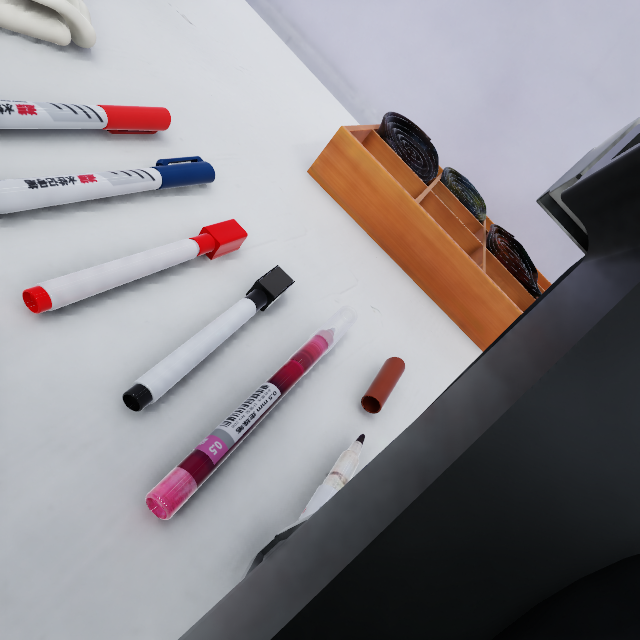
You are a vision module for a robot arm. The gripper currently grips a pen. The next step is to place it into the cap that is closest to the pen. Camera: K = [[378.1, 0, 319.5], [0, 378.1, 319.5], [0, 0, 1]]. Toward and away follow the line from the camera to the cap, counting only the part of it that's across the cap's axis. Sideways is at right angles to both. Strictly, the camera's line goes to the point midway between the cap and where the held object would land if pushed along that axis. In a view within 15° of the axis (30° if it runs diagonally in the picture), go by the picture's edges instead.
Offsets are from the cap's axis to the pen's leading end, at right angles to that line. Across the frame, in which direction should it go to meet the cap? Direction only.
left
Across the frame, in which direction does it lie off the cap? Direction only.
right
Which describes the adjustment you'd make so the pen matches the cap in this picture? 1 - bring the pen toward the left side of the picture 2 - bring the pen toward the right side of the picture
1
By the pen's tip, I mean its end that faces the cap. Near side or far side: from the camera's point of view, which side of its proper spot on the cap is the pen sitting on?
Far side
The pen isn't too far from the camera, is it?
Yes, it is.
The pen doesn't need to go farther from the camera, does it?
No, it doesn't.
